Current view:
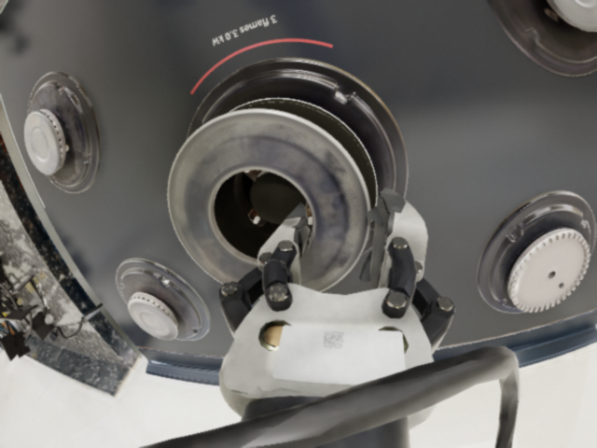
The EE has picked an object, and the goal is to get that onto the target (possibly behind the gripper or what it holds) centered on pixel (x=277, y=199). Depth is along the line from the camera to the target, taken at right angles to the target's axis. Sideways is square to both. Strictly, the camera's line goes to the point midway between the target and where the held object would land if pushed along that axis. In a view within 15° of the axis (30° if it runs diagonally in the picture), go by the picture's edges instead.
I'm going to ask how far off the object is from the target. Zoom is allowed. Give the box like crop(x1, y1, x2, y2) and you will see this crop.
crop(120, 60, 410, 350)
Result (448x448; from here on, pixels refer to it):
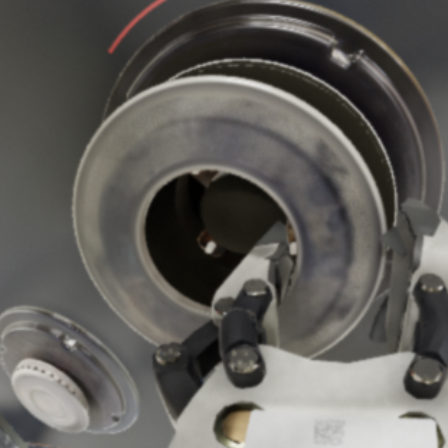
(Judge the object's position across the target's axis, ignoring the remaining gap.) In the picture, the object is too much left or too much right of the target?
Too much left
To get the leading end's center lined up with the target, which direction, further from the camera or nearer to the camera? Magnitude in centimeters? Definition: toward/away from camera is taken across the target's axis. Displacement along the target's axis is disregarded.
nearer, 0.6 cm
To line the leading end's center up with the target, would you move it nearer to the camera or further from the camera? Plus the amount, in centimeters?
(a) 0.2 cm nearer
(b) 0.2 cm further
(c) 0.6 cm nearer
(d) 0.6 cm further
c
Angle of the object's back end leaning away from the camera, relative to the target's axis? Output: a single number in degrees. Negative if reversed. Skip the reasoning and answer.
-3
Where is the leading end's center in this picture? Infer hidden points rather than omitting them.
(218,243)
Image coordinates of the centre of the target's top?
(242,215)
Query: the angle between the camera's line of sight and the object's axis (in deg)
32 degrees
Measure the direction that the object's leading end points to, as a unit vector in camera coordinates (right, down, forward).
[0.16, -0.47, 0.87]
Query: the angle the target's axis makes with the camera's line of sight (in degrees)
30 degrees
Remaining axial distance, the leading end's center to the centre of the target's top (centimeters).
2.0 cm
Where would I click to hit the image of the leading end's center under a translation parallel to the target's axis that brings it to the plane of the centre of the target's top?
(231,221)
